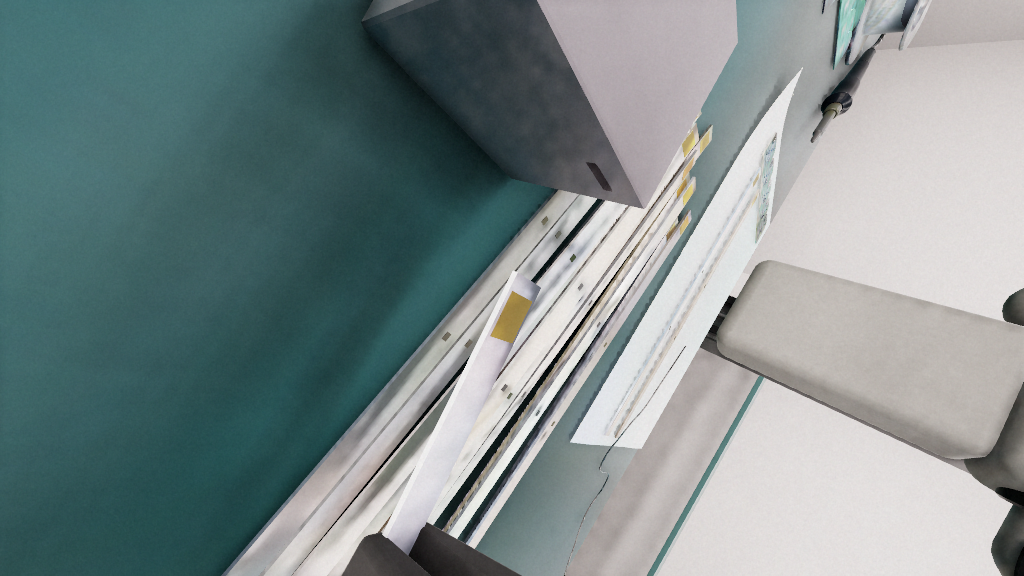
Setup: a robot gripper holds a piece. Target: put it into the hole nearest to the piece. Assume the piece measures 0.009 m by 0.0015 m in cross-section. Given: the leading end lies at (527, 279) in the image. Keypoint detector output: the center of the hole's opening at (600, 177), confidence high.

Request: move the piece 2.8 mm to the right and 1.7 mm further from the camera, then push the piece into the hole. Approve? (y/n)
No. Tilt the piece's tail end 3 degrees to the left and 2 degrees further from the camera, pivoting on its leading end. Then make that move, and slide it straight in.

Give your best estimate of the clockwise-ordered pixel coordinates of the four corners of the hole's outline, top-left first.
(585, 161), (596, 163), (613, 192), (603, 190)

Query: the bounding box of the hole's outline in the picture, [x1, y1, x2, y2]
[585, 161, 613, 192]

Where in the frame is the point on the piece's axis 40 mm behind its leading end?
(436, 464)

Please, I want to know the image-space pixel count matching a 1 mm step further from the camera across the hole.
2.1

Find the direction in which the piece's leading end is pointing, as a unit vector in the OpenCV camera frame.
[0.44, -0.90, 0.04]

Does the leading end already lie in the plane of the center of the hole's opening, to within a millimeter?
No

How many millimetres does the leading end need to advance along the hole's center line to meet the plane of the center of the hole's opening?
25.4 mm

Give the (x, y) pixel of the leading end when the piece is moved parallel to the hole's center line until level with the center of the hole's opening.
(589, 168)
